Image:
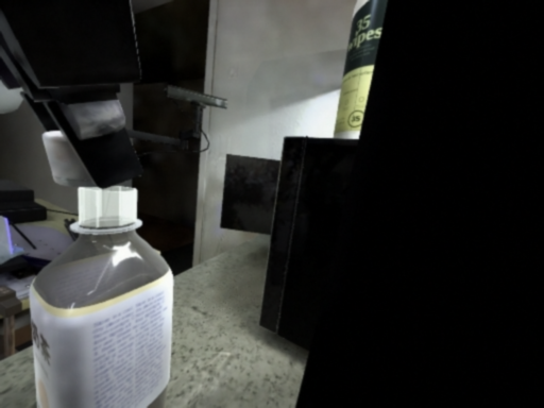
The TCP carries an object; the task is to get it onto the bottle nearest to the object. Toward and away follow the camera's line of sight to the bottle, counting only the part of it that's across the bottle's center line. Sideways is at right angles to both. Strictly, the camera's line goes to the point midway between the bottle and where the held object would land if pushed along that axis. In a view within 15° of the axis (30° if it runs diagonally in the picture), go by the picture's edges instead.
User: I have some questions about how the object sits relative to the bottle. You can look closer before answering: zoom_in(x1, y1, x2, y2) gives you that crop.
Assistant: zoom_in(10, 100, 190, 280)
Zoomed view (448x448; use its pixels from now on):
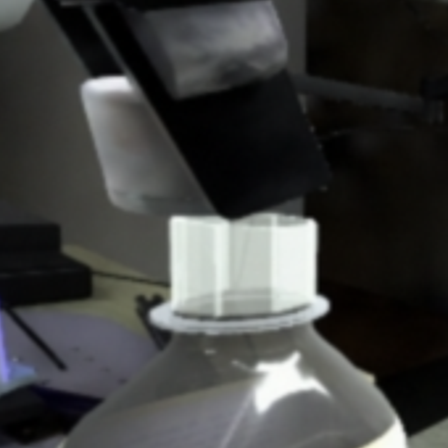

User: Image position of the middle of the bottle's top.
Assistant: [249, 219]

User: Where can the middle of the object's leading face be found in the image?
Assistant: [215, 194]

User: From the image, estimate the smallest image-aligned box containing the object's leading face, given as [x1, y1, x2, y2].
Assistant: [111, 175, 302, 218]

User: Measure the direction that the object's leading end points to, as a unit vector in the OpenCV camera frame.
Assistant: [-0.16, 0.92, 0.37]

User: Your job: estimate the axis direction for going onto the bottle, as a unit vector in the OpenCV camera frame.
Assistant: [-0.13, 0.98, 0.15]

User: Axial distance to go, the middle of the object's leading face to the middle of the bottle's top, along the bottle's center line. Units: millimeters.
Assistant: 5.0 mm

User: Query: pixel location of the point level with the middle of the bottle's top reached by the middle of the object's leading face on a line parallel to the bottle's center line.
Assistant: [215, 216]

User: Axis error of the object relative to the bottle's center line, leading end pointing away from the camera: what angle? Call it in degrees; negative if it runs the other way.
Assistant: +11

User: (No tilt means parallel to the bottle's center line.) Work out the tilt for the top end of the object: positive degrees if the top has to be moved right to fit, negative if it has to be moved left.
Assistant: +7°

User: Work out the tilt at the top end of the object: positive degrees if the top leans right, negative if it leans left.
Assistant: -7°

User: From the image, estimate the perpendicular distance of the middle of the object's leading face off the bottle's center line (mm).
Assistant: 5.9
